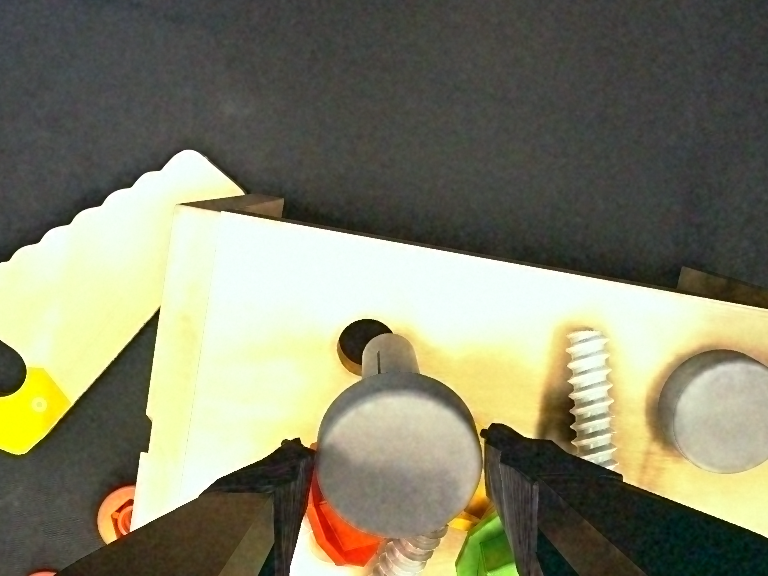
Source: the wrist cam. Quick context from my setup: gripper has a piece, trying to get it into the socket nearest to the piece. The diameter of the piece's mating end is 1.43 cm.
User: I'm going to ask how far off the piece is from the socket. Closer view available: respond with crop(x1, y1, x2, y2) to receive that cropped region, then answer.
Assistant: crop(300, 280, 460, 440)
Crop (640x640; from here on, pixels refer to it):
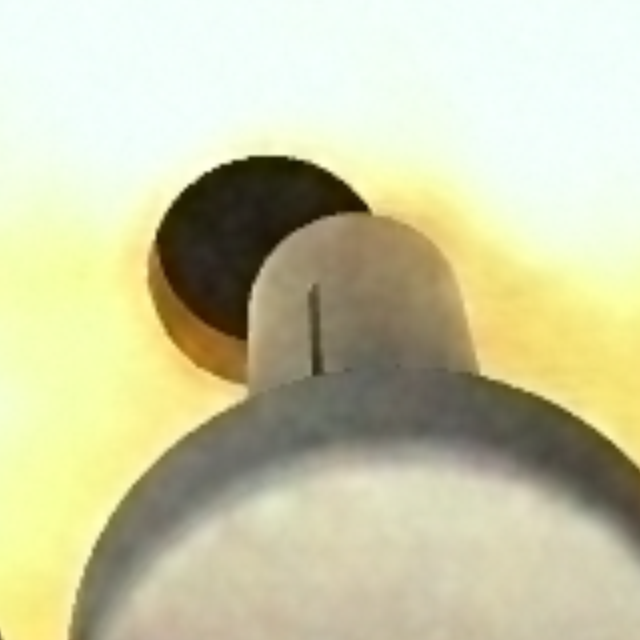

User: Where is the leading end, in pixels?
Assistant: (356, 310)

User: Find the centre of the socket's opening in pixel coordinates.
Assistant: (268, 272)

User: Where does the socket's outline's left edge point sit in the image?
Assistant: (148, 273)

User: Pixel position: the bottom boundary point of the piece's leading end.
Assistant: (355, 408)

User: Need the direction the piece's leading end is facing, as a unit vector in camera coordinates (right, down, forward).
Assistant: [-0.03, -0.30, 0.95]

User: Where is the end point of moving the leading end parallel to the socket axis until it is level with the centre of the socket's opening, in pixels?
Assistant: (353, 287)

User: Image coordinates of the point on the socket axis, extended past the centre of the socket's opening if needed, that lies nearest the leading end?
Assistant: (269, 294)

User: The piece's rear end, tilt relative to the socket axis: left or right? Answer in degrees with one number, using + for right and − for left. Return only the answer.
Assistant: 0

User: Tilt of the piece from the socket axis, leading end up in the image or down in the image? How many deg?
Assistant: up, 8°

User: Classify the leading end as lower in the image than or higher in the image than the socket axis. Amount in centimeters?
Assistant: lower, 0.11 cm

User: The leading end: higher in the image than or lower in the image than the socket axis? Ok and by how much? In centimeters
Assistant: lower, 0.11 cm
